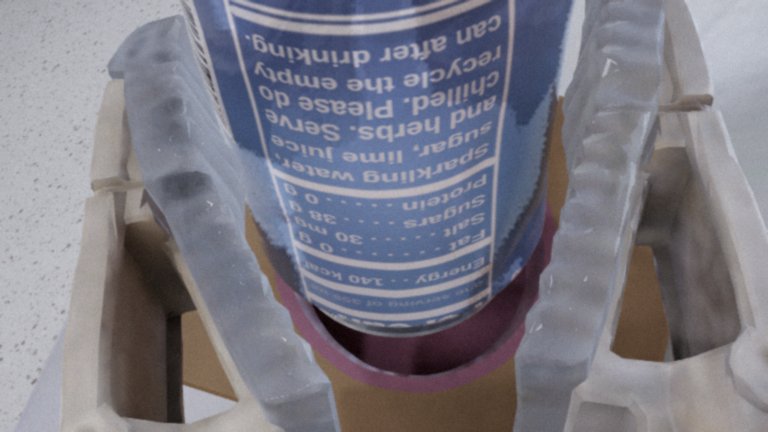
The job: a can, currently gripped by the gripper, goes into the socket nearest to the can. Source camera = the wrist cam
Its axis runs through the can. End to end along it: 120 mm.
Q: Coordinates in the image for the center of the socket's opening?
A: (414, 248)
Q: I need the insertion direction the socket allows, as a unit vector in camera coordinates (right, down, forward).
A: [0.04, 0.17, 0.99]
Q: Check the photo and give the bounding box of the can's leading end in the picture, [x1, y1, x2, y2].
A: [290, 152, 516, 337]
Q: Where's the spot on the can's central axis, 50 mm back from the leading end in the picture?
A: (388, 90)
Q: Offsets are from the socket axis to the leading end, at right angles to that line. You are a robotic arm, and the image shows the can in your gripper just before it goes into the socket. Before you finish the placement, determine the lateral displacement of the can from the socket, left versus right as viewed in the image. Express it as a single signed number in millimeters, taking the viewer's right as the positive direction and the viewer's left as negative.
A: -3.0 mm
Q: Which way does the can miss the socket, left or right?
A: left
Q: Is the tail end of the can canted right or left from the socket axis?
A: Left
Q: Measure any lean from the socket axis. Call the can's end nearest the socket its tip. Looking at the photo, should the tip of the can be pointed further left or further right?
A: It should be pointed further left.
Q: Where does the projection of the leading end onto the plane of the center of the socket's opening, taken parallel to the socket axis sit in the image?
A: (403, 249)
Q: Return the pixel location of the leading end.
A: (402, 237)
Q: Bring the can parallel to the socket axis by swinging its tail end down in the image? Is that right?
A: Yes
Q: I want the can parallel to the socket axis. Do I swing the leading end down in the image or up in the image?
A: Up
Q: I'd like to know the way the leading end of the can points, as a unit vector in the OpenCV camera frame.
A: [0.07, 0.59, 0.80]
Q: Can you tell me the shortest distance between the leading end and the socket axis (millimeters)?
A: 3.0 mm
